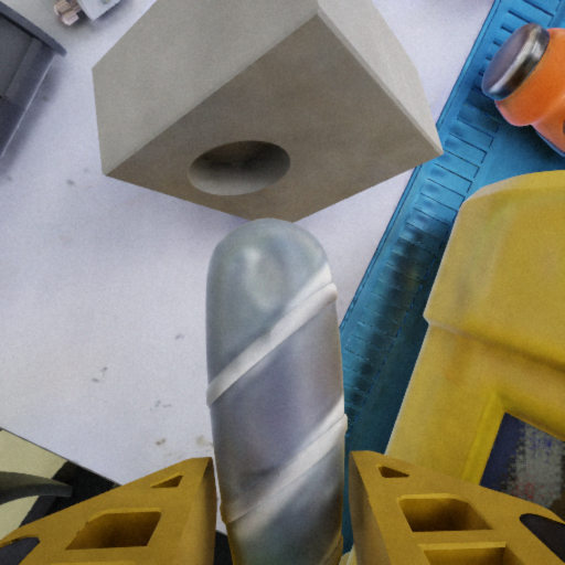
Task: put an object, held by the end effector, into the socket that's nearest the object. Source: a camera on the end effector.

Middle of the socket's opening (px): [240, 170]
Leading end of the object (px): [266, 222]
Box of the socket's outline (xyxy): [187, 140, 290, 195]
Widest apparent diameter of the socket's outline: 104 px
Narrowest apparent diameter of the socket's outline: 52 px
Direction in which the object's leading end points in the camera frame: [-0.06, -0.99, 0.14]

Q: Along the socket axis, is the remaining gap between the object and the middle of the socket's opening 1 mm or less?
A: No
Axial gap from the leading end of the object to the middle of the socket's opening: 2.1 cm
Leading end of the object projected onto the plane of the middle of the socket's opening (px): [248, 131]
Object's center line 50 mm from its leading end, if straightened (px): [317, 483]

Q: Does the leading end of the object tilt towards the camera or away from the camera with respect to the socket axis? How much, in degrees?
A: Towards, 6°

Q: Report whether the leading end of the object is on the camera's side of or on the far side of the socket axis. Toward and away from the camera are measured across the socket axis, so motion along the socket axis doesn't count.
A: Camera's side

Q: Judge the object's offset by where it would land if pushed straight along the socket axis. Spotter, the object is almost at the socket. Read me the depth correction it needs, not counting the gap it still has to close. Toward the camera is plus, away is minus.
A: -16 mm

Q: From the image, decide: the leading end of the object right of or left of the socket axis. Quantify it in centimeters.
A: Right, 0.4 cm

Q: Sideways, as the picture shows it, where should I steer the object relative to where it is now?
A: Further left
